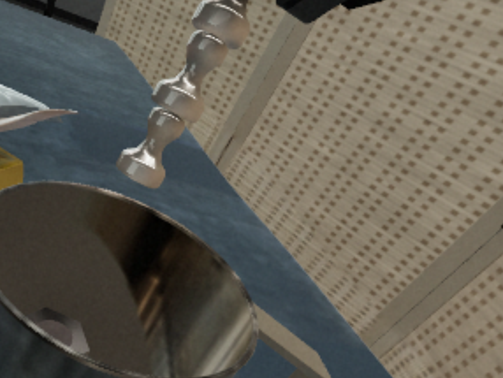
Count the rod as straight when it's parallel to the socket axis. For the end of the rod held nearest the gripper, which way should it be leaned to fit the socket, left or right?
left
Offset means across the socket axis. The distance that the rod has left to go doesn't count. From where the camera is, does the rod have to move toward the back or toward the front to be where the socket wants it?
front
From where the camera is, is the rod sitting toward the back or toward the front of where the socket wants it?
back
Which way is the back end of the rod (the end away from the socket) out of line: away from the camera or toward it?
Away from the camera
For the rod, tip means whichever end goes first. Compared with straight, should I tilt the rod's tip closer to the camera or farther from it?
Farther from the camera.
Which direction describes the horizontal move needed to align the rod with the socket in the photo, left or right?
Left
